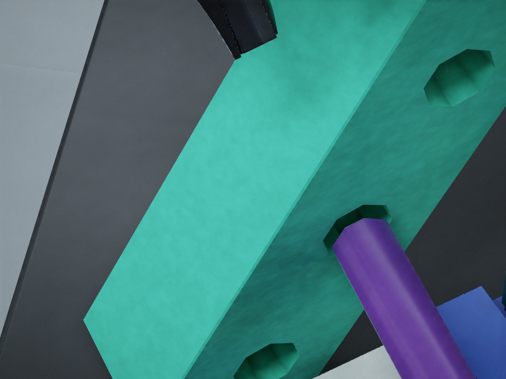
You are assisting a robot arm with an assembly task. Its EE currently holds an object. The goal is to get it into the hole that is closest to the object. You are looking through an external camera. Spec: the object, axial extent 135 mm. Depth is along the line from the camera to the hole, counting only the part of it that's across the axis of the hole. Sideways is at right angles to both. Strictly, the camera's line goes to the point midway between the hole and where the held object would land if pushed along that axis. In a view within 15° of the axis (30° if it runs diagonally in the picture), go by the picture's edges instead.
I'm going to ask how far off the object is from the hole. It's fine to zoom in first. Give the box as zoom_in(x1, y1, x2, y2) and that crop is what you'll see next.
zoom_in(226, 99, 506, 379)
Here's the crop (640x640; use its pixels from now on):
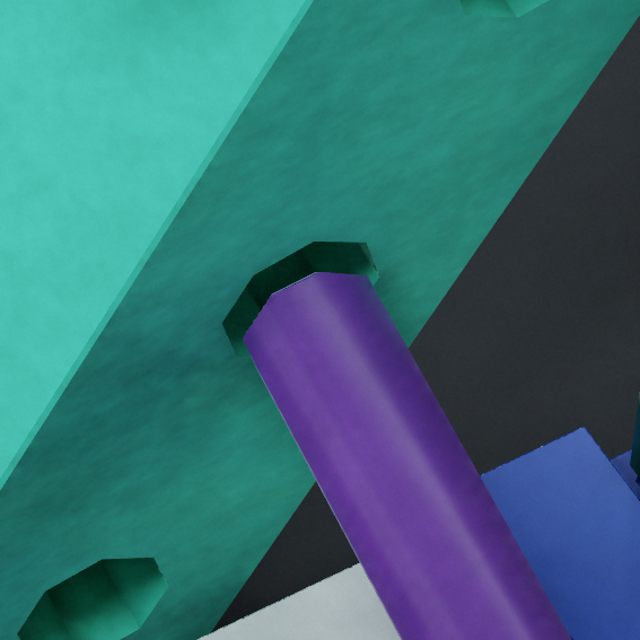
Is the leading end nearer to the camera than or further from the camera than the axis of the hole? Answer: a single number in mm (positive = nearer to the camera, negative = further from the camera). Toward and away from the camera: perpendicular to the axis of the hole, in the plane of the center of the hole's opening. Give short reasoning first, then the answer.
Leading end at [306, 313], hole at [301, 299]
Gap along the axis ≈ 2.4 mm
Pushed straight in, it lands at [298, 300]
Its miss has a component of 1.0 px nearer to the camera
Scale that way ≈ 4.11 px/mm
Offset = 1.0 / 4.11 = 0.2 mm
Final answer: 0.2
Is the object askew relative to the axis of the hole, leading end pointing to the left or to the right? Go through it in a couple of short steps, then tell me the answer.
Leading end at [306, 313]
50 mm back along its center line: [466, 605]
If it were straight, that would be at [488, 604]
The difference has a component of 19.1 px to the left
At about 8.11 px/mm, that's 19.1 / 8.11 = 2.4 mm
Its tail end leans asin(2.4 / 50) = 3° that way, so its leading end points to the right
Final answer: right
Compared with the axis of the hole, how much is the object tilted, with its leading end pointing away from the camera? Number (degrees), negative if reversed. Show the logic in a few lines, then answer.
Leading end at [306, 313]
50 mm back along its center line: [466, 605]
If it were straight, that would be at [488, 604]
The difference has a component of 10.1 px nearer to the camera
At about 3.82 px/mm, that's 10.1 / 3.82 = 2.6 mm
Its tail end leans asin(2.6 / 50) = 3° that way, so its leading end points further from the camera
Final answer: 3
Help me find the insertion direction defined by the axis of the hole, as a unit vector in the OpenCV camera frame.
[-0.42, -0.71, 0.57]
